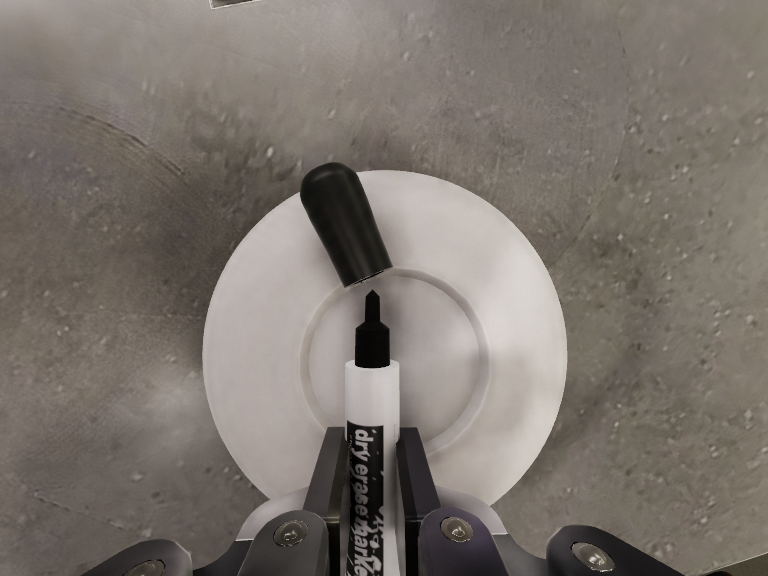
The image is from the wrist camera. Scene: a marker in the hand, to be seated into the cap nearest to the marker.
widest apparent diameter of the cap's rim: 35 px
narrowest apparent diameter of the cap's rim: 2 px
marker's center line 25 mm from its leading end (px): (372, 378)
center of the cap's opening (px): (368, 277)
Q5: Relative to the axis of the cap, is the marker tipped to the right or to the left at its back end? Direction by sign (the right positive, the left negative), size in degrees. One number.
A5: -24
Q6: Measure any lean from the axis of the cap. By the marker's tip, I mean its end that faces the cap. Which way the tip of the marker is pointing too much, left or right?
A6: It points too much to the right.
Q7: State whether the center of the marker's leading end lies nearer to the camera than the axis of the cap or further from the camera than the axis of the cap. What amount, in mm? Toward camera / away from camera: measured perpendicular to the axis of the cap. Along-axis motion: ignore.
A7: Can't tell exactly from this view: somewhere between 26.0 mm nearer and 0.0 mm. I'd look again from closer, or from another side.
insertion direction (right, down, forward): [-0.40, -0.91, 0.00]
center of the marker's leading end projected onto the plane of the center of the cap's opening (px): (367, 276)
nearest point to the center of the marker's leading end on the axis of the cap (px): (374, 288)
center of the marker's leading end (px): (372, 289)
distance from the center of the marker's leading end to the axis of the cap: 7.8 mm
